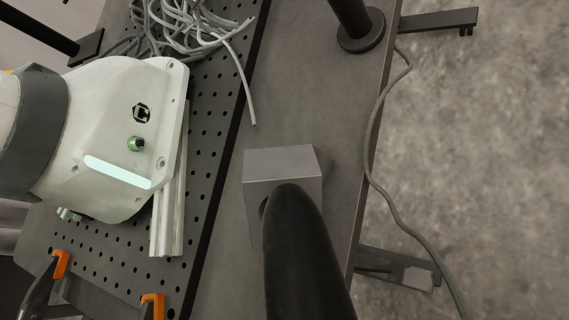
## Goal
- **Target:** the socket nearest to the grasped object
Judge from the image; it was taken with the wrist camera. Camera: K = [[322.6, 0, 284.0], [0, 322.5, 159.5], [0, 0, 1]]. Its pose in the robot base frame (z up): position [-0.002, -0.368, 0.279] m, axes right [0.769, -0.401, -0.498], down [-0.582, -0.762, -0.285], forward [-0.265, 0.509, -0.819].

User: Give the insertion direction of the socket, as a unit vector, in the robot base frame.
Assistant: [0.00, 0.85, -0.53]

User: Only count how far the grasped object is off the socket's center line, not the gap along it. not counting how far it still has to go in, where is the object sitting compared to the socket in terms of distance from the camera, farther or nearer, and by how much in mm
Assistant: nearer, 25 mm

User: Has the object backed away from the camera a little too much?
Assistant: No

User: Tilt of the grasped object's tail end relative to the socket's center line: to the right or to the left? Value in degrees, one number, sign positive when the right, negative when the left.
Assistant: 1

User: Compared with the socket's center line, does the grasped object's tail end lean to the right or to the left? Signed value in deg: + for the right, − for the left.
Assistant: 1

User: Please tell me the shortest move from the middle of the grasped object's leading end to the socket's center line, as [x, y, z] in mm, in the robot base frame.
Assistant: [-16.6, -10.0, -16.2]

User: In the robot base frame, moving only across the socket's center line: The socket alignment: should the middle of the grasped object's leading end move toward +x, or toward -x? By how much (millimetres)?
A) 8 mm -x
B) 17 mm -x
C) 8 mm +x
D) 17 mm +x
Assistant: B

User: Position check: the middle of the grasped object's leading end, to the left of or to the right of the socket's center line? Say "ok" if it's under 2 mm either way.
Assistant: Right

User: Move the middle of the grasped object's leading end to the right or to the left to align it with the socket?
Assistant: Left

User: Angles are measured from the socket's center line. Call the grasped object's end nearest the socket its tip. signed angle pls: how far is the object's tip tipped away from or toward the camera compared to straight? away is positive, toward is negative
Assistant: -2°

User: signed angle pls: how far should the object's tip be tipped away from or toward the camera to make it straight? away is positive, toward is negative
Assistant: +2°

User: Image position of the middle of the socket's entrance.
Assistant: (284,212)

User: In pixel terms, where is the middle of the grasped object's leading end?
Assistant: (287,197)

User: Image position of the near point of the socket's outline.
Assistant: (281,190)

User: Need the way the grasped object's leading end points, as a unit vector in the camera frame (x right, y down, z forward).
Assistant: [-0.11, -0.52, 0.85]

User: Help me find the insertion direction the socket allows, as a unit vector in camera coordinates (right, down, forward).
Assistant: [-0.08, -0.50, 0.86]

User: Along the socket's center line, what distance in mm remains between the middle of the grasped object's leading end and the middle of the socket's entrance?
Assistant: 15 mm

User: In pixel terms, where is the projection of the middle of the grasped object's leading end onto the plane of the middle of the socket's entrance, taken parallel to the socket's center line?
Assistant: (285,184)
